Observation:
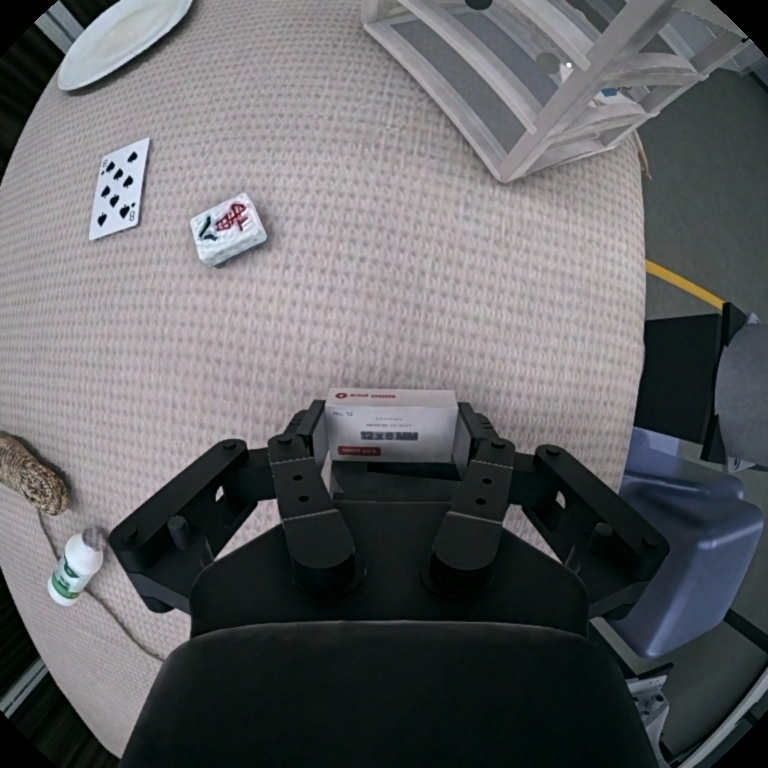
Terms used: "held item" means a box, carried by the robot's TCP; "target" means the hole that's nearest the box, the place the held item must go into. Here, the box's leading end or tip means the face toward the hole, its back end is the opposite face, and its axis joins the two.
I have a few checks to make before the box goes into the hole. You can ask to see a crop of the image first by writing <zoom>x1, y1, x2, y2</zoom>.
<zoom>220, 290, 600, 670</zoom>
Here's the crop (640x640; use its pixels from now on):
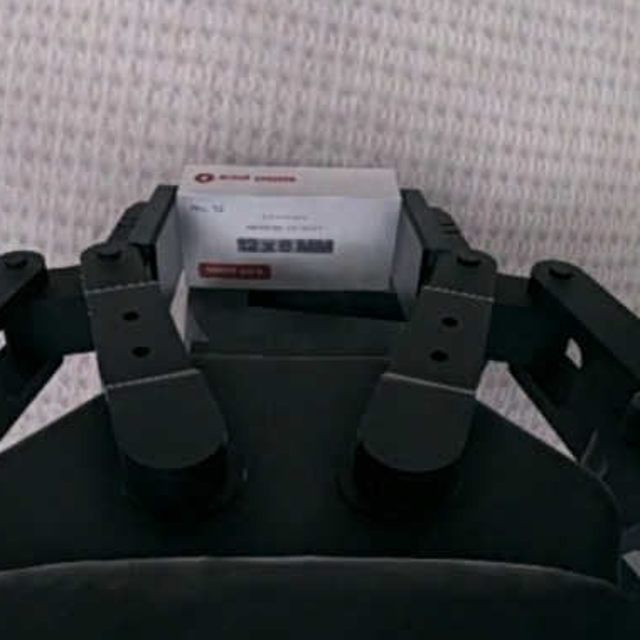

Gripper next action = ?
Swing the box's back end 6° to the right and 12° away from the viewer, pivoting on its leading end. Move the box 17.9 mm to the right and 4.8 mm away from the viewer. Then guide it straight in.

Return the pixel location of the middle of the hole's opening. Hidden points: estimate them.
[344, 301]

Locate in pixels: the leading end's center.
[286, 272]

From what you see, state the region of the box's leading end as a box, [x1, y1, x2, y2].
[184, 253, 388, 291]

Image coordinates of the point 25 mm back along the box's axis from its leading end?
[288, 197]

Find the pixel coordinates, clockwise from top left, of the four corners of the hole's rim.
[249, 276], [428, 296], [441, 324], [247, 305]

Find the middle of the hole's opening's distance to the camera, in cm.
17.2 cm

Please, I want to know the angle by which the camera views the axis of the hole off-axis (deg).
60°

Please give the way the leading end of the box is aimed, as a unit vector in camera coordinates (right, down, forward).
[-0.01, 0.88, 0.47]

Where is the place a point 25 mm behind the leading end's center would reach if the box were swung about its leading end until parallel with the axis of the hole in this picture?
[302, 190]

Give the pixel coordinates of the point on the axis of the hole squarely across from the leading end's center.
[350, 278]

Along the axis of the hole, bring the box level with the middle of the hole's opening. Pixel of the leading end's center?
[282, 297]

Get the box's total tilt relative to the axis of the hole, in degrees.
13°
